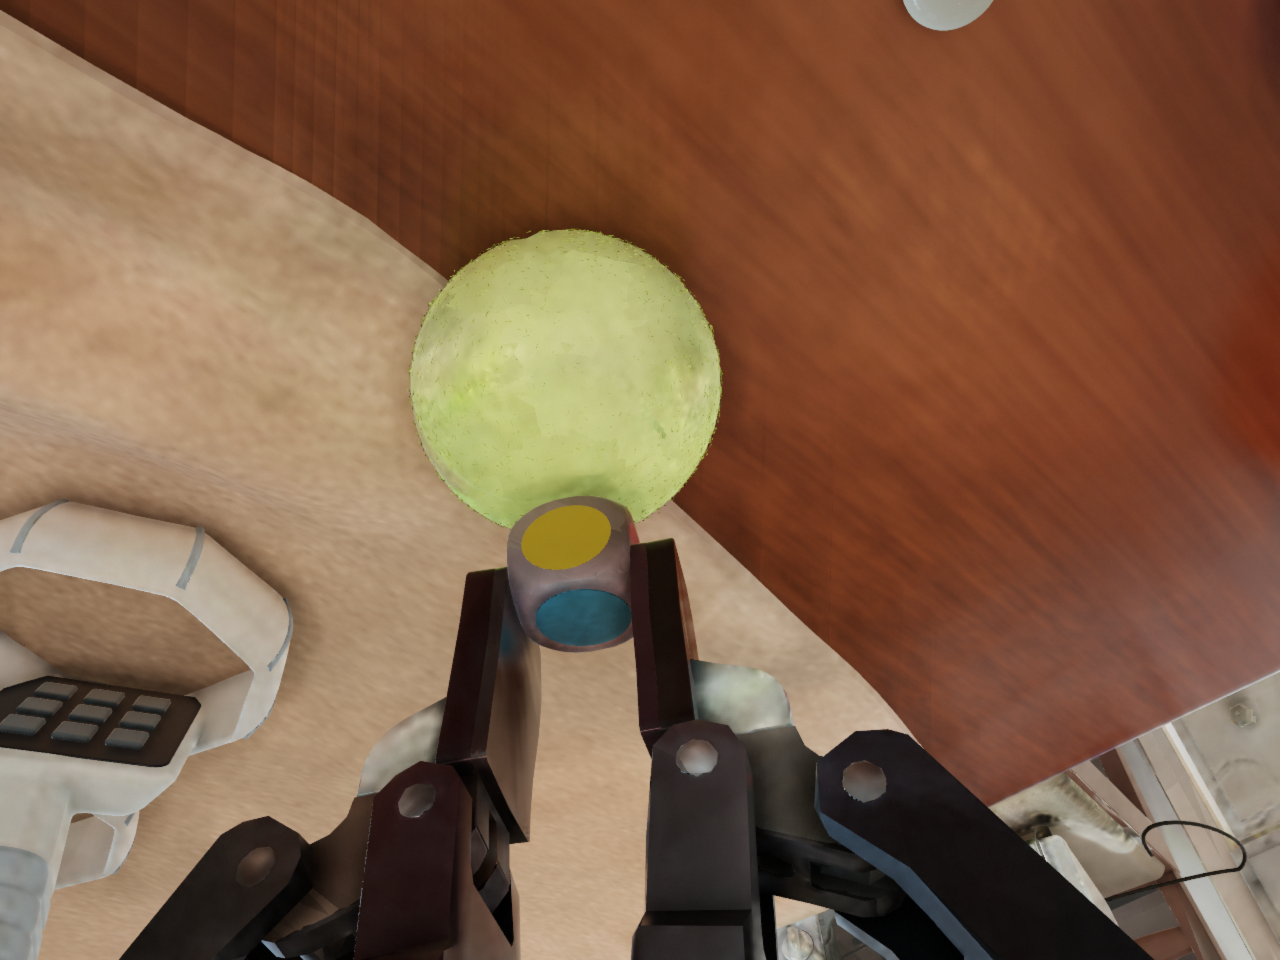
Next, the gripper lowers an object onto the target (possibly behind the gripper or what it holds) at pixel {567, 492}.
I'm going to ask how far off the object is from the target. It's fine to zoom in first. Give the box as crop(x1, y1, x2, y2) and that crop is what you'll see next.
crop(430, 370, 740, 680)
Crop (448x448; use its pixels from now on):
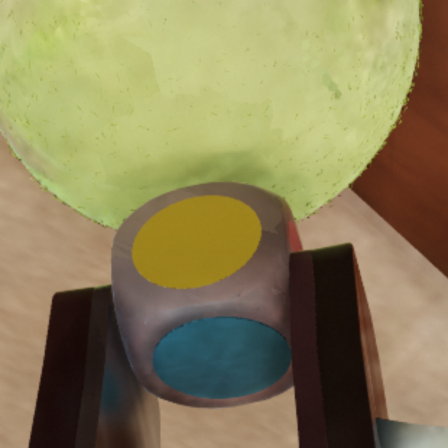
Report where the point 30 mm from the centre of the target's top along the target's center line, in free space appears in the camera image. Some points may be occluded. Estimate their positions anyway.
(198, 357)
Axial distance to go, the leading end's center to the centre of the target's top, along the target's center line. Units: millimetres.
13 mm
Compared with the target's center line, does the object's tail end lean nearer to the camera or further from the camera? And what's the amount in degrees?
0 deg
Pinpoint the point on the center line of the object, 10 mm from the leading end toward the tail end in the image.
(217, 298)
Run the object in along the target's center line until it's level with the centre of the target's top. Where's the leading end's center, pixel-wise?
(214, 161)
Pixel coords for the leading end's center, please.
(215, 236)
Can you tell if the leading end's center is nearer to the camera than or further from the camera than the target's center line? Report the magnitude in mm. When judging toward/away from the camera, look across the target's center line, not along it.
3 mm nearer
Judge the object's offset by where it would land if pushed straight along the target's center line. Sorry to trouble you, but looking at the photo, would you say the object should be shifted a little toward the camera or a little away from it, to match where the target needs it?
away
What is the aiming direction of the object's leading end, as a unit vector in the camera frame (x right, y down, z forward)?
[-0.06, -0.67, 0.74]
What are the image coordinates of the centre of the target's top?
(198, 176)
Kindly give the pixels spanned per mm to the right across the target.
7.8
